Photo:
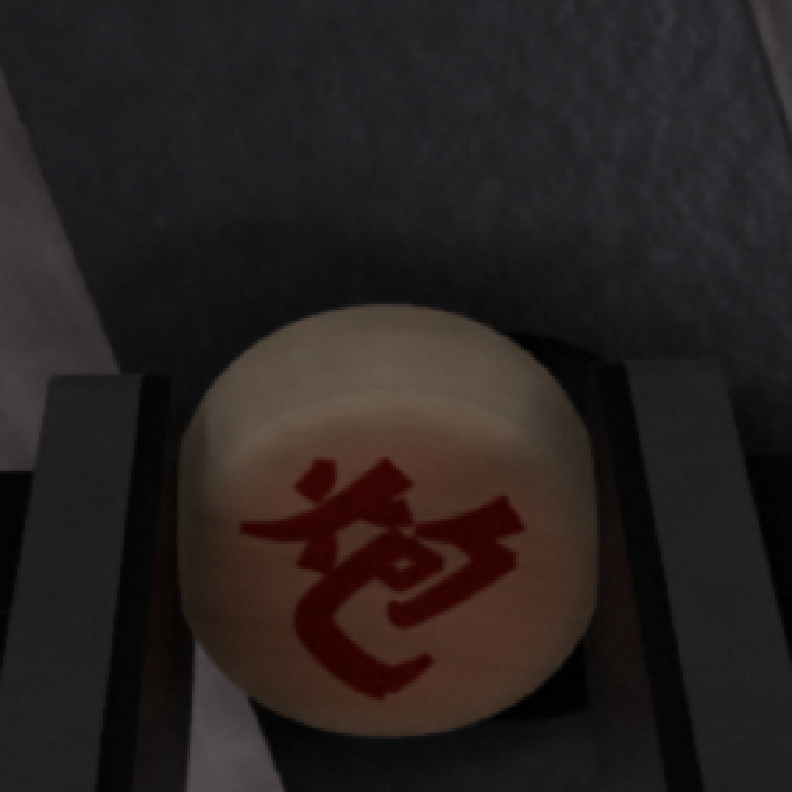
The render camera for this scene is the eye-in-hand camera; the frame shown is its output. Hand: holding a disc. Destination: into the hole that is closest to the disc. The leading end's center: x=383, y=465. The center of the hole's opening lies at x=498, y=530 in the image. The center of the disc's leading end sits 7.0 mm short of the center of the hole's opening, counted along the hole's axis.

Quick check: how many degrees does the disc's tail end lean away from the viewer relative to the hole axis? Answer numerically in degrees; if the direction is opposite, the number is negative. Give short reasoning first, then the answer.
Leading end at x=383, y=465
10 mm back along its center line: x=388, y=574
If it were straight, that would be at x=365, y=543
The difference has a component of 27.5 px away from the viewer
At about 16.6 px/mm, that's 27.5 / 16.6 = 1.7 mm
Its tail end leans asin(1.7 / 10) = 10° that way, so its leading end points toward the viewer
Final answer: 10
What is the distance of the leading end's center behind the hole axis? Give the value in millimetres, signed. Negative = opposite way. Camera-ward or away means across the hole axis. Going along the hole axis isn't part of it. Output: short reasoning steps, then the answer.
Leading end at x=383, y=465, hole at x=498, y=530
Gap along the axis ≈ 7.0 mm
Pushed straight in, it lands at x=395, y=417
Its miss has a component of 91.2 px toward the viewer
Scale that way ≈ 15.06 px/mm
Offset = 91.2 / 15.06 = 6.1 mm
Final answer: -6.1
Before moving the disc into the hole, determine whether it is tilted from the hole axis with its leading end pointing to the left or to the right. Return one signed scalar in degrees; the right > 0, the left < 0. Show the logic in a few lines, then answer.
Leading end at x=383, y=465
10 mm back along its center line: x=388, y=574
If it were straight, that would be at x=365, y=543
The difference has a component of 28.4 px to the right
At about 18.54 px/mm, that's 28.4 / 18.54 = 1.5 mm
Its tail end leans asin(1.5 / 10) = 9° that way, so its leading end points to the left
Final answer: -9
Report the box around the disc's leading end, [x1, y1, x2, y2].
[181, 293, 586, 625]
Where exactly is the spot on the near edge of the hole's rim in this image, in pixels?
x=536, y=334
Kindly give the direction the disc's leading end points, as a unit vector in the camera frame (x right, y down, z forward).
[0.02, -0.47, 0.88]
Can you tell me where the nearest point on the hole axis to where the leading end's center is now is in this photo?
x=491, y=583
